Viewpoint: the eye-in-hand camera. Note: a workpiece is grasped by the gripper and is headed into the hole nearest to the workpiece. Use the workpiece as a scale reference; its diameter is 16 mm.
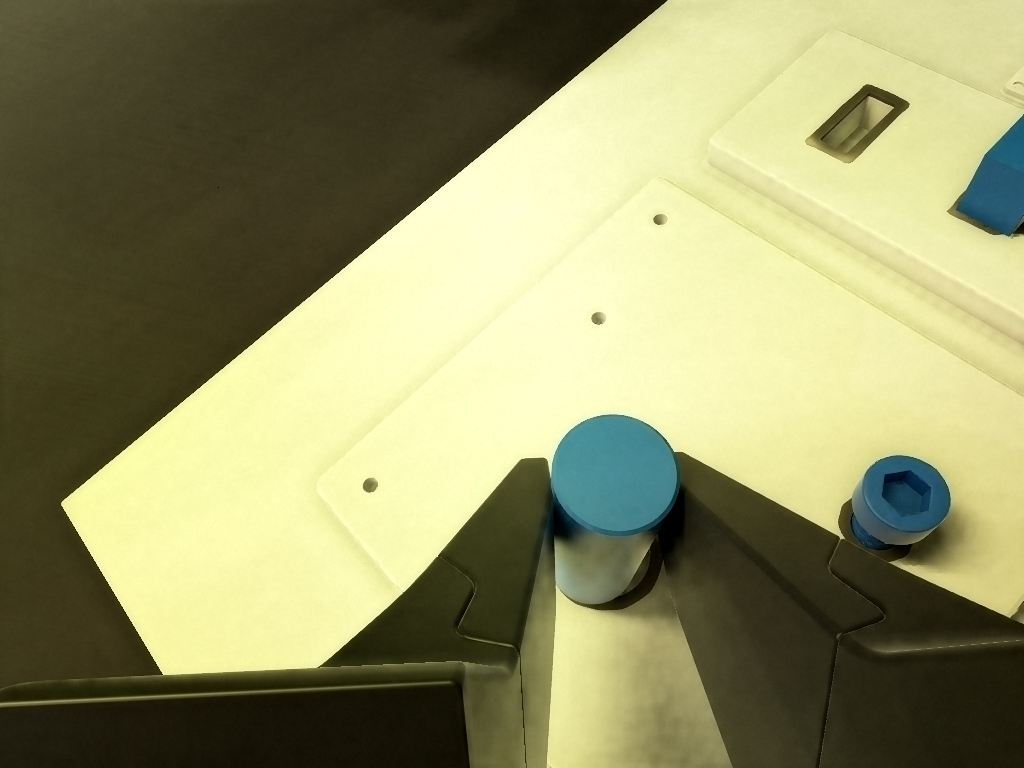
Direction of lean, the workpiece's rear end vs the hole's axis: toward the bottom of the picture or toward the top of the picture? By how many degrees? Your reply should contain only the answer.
Down, 1°
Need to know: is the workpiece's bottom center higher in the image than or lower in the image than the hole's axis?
Lower
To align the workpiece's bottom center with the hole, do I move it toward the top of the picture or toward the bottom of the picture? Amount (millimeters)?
Up, 2 mm
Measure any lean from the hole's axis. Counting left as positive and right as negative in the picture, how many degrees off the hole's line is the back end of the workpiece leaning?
-8°
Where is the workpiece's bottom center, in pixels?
[590, 560]
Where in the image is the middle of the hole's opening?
[604, 551]
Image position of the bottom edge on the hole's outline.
[607, 598]
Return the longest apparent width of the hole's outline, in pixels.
92 px
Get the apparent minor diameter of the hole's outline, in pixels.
88 px
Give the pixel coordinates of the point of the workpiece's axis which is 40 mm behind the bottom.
[609, 493]
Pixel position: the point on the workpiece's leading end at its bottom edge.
[593, 604]
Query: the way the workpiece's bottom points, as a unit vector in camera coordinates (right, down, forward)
[0.03, 0.44, 0.90]
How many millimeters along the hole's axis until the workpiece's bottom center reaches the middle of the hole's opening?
Unclear from nearly end-on: about 0 to 9 mm. A side view would help.
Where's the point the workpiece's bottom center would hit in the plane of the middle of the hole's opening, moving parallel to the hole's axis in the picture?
[592, 564]
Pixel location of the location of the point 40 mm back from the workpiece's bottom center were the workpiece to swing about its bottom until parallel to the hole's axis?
[566, 488]
